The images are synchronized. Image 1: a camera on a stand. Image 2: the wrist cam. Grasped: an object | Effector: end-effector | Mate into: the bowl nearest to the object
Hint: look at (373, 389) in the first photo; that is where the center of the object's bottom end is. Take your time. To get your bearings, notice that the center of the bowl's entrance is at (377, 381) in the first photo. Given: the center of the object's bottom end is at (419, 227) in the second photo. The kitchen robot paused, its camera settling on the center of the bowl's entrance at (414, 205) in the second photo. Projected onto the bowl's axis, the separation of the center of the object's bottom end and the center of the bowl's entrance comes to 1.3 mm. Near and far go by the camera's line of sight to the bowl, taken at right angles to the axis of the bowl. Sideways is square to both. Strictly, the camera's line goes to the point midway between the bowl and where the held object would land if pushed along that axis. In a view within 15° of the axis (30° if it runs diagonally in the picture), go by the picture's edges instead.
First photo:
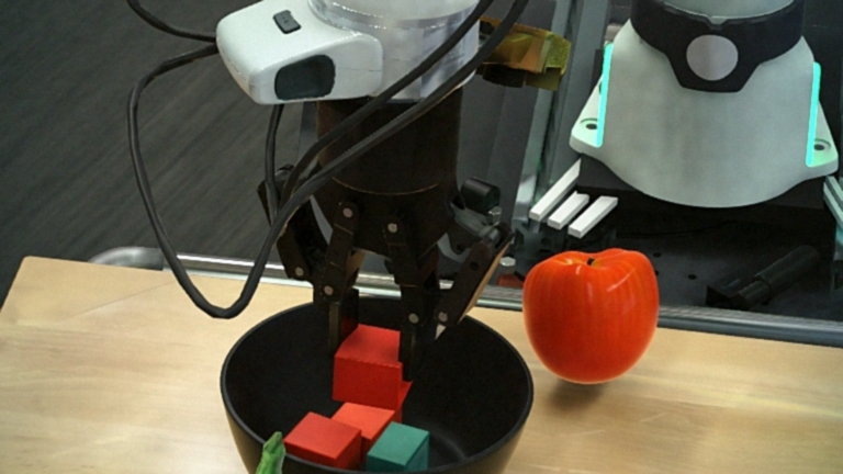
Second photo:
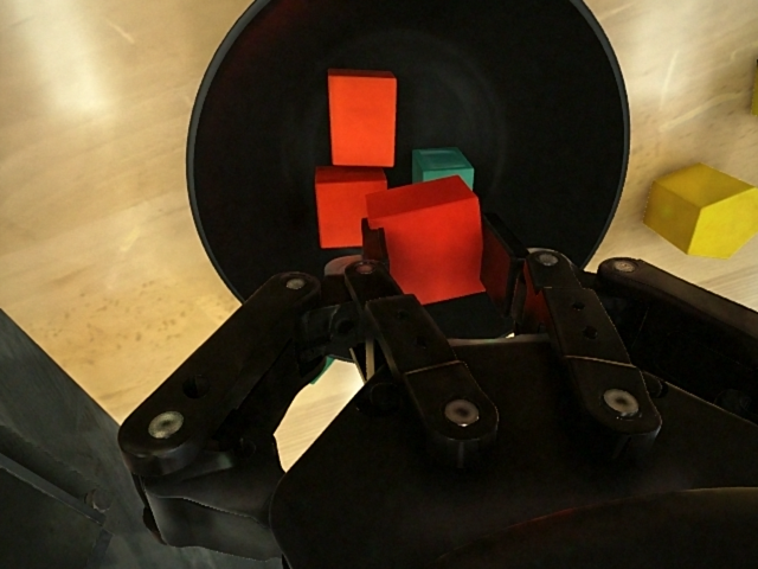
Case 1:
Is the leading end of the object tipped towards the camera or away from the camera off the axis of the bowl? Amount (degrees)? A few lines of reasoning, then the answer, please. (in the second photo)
If it were straight, the object would be seen about 27° from end-on
It's seen about 24° from end-on
Its back end leans 27 - 24 = 3° towards the camera, so its leading end points away from the camera
Final answer: 3 degrees away
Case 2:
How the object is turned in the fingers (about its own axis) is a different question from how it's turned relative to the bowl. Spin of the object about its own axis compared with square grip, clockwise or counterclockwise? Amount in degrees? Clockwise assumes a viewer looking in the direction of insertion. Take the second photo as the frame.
12 degrees counterclockwise
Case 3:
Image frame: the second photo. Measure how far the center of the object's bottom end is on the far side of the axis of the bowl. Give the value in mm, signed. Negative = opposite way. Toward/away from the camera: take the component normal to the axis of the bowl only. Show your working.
The second photo: leading end at (419, 227), bowl at (414, 205)
The first photo: leading end at (373, 389), bowl at (377, 381)
Let g be the gap along the axis, d the offset away from the second photo's camera, and s the offset to the right in the second photo
s ≈ -1.3 mm
In the second photo it looks 8.6 mm out along the axis: 0.42 g + 0.91 d + 0.01 s = 8.6
In the first photo it looks -3.9 mm out along the axis: 0.82 g - 0.57 d - 0.03 s = -3.9
Solving: g = 1.3 mm, d = 8.8 mm
Final answer: 8.8
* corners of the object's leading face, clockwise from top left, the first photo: (349, 366), (414, 377), (398, 412), (331, 400)
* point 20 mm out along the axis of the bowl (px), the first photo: (378, 351)
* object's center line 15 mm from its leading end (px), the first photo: (374, 365)
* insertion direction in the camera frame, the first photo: [-0.05, 0.84, 0.54]
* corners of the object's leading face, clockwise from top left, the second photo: (364, 194), (458, 171), (470, 257), (384, 277)
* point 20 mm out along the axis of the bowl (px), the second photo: (423, 227)
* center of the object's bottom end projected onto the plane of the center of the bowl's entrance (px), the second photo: (419, 225)
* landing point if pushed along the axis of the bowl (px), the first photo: (373, 391)
